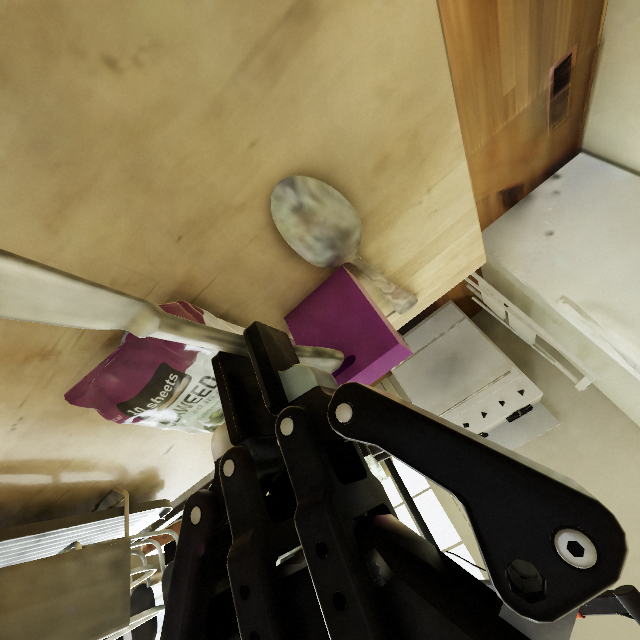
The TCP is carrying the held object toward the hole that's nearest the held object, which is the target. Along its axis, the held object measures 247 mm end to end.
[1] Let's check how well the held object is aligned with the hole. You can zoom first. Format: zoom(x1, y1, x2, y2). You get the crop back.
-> zoom(290, 320, 390, 420)
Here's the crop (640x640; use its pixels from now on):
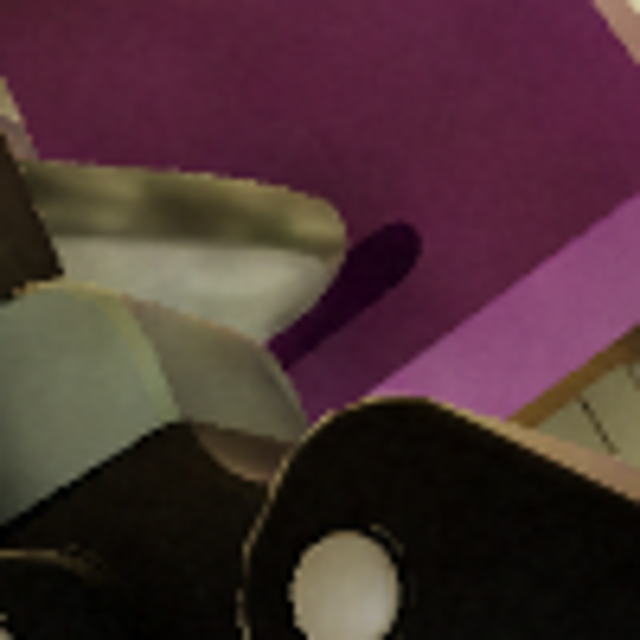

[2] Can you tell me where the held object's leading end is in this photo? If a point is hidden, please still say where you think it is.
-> (290, 305)

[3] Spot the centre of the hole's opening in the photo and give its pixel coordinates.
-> (314, 311)

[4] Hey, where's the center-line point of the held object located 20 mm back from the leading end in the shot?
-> (184, 280)

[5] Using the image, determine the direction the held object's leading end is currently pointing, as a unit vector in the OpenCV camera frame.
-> [0.53, 0.25, 0.81]

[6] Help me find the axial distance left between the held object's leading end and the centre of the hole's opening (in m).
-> 0.0014

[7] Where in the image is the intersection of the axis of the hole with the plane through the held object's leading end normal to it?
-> (308, 309)

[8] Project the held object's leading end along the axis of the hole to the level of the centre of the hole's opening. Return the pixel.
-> (297, 307)

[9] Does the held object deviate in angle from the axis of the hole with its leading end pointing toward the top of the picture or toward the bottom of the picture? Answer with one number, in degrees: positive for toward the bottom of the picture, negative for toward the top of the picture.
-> -3

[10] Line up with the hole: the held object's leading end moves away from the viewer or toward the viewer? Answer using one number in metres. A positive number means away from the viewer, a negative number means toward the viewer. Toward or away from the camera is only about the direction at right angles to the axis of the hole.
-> -0.0021

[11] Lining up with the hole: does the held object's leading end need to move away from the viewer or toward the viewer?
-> toward
